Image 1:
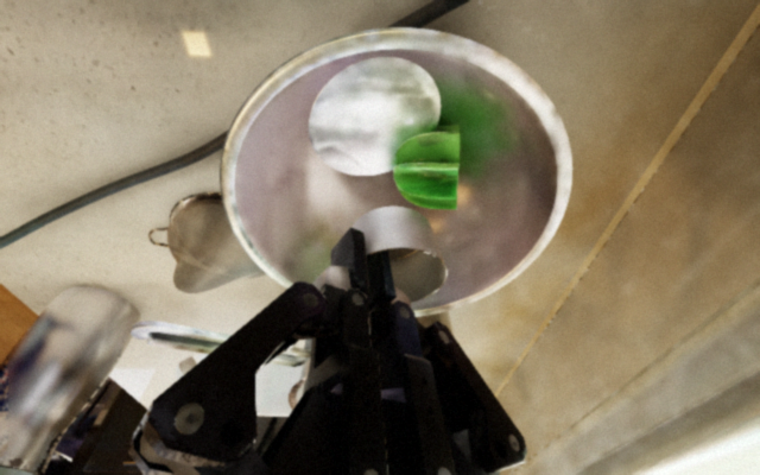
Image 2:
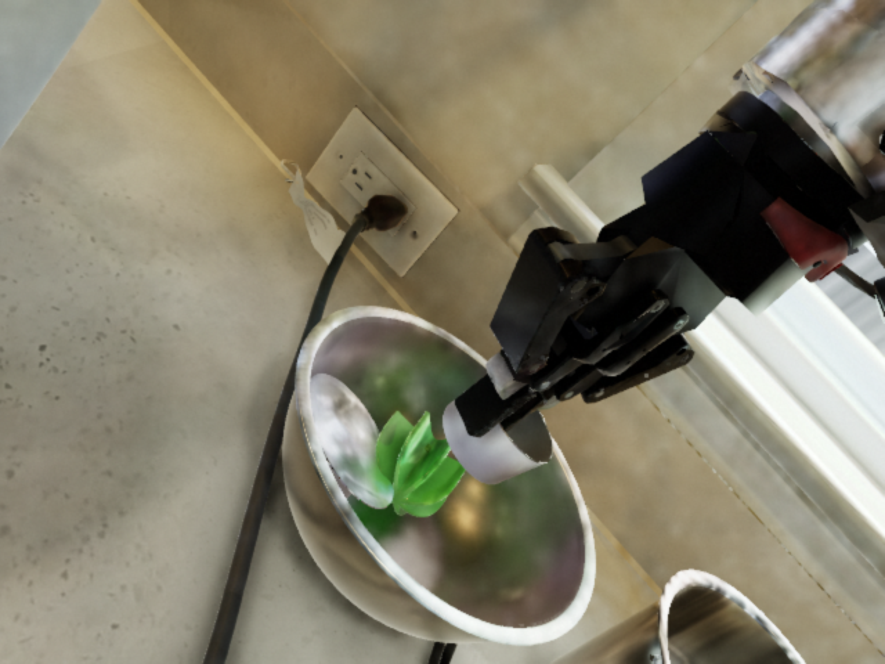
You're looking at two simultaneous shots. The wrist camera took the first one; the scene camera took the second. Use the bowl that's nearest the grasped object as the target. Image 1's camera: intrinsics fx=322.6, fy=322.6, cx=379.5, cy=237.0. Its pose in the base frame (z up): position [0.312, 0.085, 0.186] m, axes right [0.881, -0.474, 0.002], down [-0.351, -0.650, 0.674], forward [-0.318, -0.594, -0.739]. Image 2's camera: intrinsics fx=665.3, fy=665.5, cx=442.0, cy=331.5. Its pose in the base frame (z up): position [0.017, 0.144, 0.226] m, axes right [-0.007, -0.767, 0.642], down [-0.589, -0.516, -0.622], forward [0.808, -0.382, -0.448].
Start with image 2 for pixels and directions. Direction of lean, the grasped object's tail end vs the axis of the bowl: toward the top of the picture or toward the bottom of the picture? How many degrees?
Down, 7°
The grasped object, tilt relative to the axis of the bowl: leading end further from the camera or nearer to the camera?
Nearer
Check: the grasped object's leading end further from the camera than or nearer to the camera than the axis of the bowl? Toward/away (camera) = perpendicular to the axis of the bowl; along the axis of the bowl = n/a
Nearer
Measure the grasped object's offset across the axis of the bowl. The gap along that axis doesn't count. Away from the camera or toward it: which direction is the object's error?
Toward the camera.
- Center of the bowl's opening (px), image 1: (394, 224)
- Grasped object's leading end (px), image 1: (391, 234)
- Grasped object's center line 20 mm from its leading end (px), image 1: (393, 262)
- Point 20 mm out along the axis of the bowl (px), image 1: (395, 247)
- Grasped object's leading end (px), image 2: (471, 444)
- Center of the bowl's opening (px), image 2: (461, 450)
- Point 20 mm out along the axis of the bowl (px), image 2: (487, 428)
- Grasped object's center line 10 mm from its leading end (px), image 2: (486, 434)
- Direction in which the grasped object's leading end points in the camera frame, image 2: [-0.74, 0.54, 0.41]
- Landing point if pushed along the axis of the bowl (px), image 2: (461, 452)
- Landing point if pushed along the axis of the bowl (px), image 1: (390, 224)
